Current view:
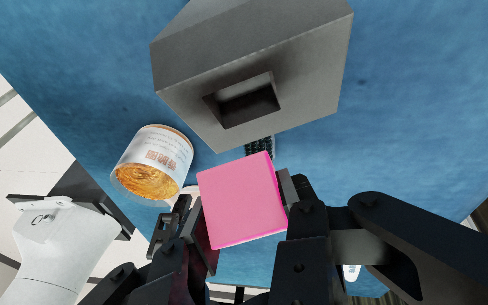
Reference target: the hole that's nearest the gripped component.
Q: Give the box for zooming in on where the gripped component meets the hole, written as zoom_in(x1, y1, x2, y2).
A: zoom_in(110, 30, 350, 270)
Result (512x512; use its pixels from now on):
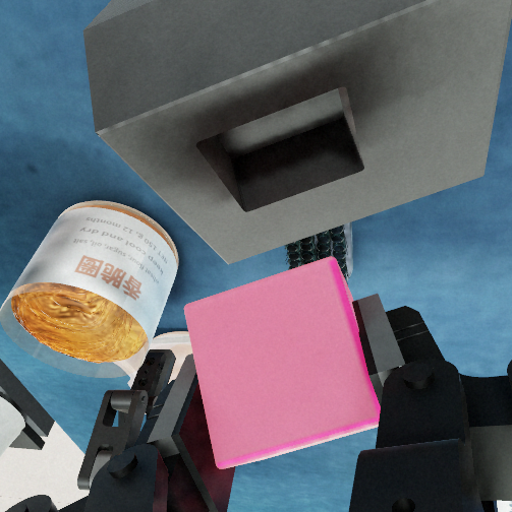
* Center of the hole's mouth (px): (288, 158)
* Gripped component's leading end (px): (275, 297)
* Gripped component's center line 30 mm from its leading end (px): (308, 417)
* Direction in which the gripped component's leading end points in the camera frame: [-0.26, -0.90, 0.34]
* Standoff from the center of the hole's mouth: 39 mm
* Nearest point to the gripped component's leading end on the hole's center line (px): (326, 282)

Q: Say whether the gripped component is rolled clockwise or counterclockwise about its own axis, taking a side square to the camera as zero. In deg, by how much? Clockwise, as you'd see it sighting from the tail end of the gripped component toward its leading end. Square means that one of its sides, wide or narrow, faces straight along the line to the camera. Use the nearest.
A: Counterclockwise, 10°

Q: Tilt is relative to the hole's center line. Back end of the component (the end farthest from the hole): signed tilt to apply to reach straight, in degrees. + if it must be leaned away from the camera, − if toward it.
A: -4°

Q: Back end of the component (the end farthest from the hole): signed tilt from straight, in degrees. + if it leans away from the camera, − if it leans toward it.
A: 4°

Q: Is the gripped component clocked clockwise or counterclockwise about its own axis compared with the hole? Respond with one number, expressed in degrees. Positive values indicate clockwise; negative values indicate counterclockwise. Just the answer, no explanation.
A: 1

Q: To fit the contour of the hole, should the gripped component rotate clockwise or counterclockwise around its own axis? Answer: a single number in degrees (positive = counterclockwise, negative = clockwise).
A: 1
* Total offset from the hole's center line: 13 mm
